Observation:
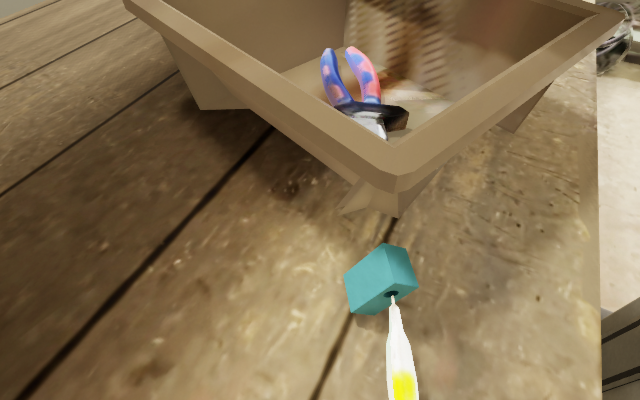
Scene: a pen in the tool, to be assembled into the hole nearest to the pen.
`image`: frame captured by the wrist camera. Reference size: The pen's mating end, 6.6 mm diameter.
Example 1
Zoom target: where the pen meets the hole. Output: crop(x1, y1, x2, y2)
crop(360, 260, 460, 360)
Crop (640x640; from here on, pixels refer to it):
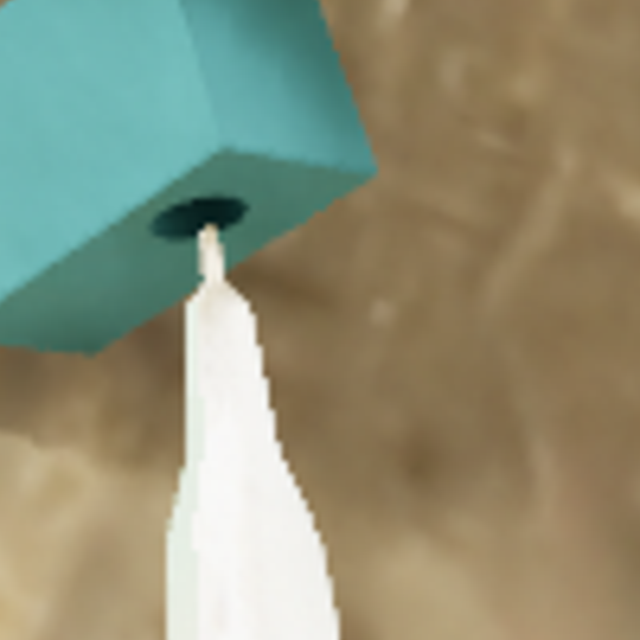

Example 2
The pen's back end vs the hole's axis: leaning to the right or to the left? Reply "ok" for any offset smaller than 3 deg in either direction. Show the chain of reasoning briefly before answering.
Leading end at (208, 230)
30 mm back along its center line: (245, 559)
If it were straight, that would be at (301, 553)
The difference has a component of 55.6 px to the left
At about 11.58 px/mm, that's 55.6 / 11.58 = 4.8 mm
Its back end leans asin(4.8 / 30) = 9° that way, so its leading end points to the right
=> Left

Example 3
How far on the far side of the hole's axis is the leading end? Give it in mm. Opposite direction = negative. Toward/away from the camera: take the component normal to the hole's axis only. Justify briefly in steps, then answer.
Leading end at (208, 230), hole at (198, 218)
Gap along the axis ≈ 2.3 mm
Pushed straight in, it lands at (202, 207)
Its miss has a component of 9.4 px nearer to the camera
Scale that way ≈ 4.09 px/mm
Offset = 9.4 / 4.09 = 2.3 mm
=> -2.3
